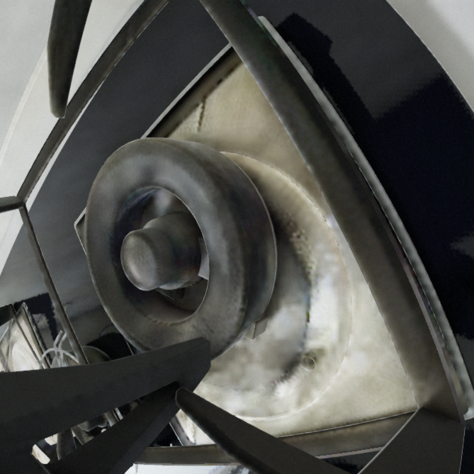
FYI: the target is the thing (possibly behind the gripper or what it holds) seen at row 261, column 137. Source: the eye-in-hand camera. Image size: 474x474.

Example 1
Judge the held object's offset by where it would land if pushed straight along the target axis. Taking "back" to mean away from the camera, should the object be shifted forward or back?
back
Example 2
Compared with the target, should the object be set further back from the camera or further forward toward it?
Further back
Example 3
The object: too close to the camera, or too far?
Too close
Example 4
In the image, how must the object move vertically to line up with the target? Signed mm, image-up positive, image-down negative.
+4 mm
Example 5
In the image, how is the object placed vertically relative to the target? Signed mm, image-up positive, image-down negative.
-4 mm
